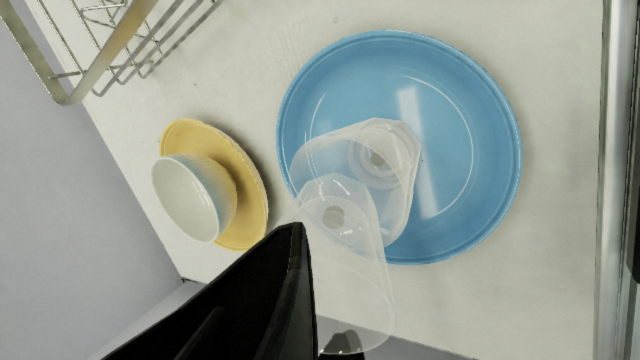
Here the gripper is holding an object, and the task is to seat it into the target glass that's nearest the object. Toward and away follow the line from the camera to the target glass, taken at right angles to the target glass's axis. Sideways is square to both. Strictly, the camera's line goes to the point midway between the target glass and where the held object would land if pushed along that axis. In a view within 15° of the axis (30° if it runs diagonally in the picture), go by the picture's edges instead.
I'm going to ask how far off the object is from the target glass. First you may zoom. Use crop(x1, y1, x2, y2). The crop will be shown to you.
crop(230, 10, 540, 320)
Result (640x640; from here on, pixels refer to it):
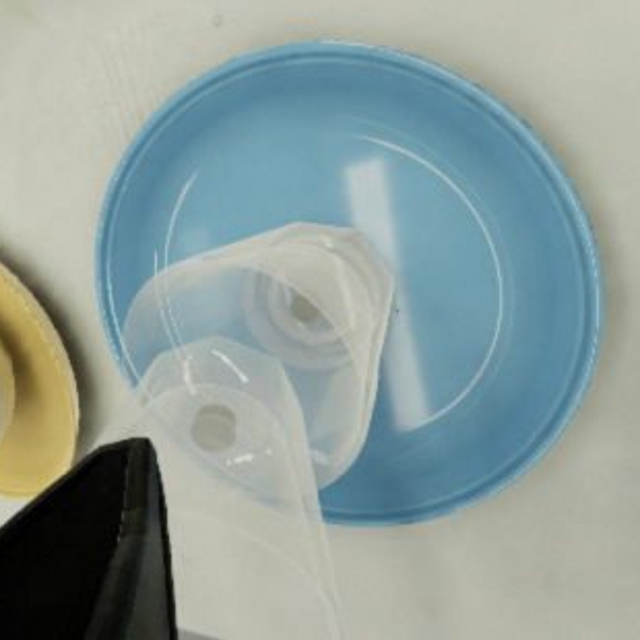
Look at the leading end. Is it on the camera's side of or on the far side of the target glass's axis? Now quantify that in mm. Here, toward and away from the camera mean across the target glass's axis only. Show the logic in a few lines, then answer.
Leading end at (219, 403), target glass at (231, 387)
Gap along the axis ≈ 8.0 mm
Pushed straight in, it lands at (231, 390)
Its miss has a component of 1.7 px away from the camera
Scale that way ≈ 2.55 px/mm
Offset = 1.7 / 2.55 = 0.7 mm
Final answer: far side, 0.7 mm
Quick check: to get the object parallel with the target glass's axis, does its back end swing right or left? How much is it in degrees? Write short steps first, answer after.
Leading end at (219, 403)
50 mm back along its center line: (188, 541)
If it were straight, that would be at (119, 513)
The difference has a component of 69.4 px right
At about 4.63 px/mm, that's 69.4 / 4.63 = 15.0 mm
Its back end leans asin(15.0 / 50) = 17° that way, so its leading end points left
Final answer: left, 17°
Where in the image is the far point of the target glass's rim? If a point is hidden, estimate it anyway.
(172, 451)
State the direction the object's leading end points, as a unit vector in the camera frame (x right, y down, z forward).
[0.19, -0.52, 0.84]
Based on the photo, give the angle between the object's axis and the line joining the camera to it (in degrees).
38°
